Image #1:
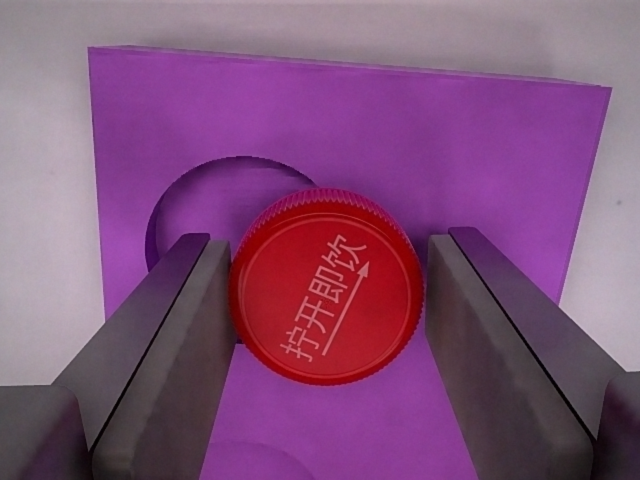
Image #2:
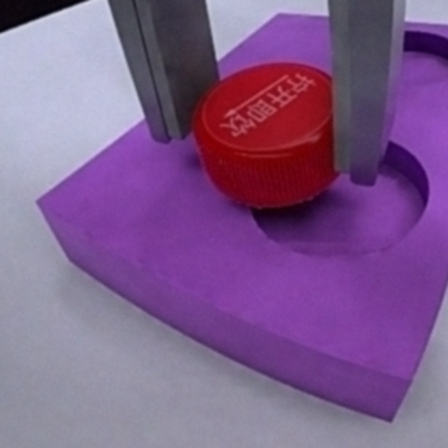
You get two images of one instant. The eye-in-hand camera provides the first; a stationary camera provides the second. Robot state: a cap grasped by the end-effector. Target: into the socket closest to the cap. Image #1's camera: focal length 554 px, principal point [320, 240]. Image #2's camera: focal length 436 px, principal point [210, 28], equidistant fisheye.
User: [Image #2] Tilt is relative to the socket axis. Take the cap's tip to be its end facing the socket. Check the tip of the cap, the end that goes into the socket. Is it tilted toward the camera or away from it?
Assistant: Away from it
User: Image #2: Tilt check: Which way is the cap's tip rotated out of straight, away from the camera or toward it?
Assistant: The tip is rotated 6° away from the camera.
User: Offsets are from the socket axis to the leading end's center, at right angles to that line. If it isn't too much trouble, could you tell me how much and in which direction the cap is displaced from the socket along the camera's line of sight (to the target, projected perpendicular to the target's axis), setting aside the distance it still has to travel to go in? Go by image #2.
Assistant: 6.9 mm away from the camera
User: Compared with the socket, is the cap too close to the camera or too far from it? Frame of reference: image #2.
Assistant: Too far
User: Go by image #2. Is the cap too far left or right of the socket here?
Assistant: left
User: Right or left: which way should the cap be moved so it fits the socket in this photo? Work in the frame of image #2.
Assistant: right
